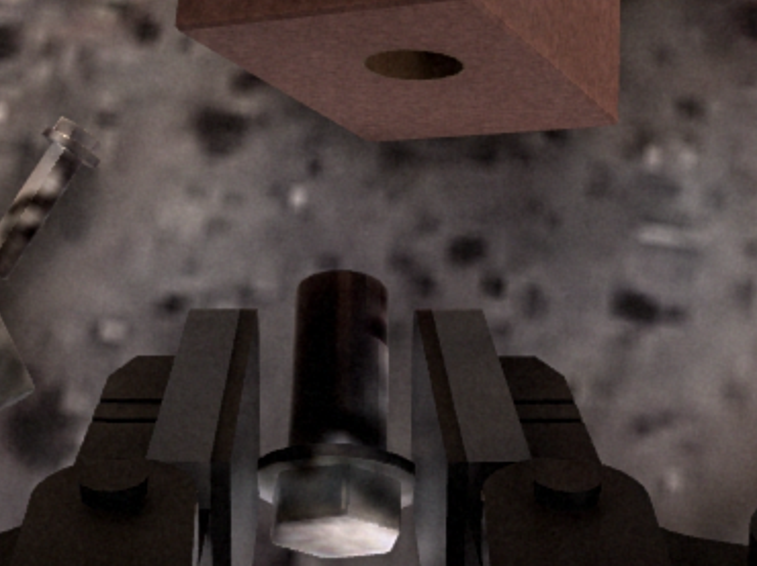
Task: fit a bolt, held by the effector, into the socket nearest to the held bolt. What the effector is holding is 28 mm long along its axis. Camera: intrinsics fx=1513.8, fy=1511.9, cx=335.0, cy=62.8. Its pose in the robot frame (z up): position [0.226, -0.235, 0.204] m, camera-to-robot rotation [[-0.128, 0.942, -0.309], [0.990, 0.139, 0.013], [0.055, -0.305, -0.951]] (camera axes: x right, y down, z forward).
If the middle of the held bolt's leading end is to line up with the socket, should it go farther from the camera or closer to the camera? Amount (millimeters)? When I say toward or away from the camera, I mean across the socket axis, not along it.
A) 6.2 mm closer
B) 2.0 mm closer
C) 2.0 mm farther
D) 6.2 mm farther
C
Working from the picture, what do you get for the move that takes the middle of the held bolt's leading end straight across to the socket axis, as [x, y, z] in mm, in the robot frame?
[-0.4, 6.5, -1.6]
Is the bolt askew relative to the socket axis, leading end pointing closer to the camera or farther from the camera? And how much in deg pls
18 deg farther
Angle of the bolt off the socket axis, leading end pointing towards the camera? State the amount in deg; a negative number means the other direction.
-18
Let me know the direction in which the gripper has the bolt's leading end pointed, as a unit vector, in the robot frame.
[-0.95, -0.06, -0.31]
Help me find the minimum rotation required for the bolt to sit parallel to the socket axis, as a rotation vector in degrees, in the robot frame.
[-1, 18, 0]
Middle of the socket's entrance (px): (413, 65)
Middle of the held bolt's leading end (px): (342, 290)
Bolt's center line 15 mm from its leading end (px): (335, 418)
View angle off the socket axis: 72 deg
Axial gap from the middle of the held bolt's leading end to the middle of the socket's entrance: 27.3 mm
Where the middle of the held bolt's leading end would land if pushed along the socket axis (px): (359, 56)
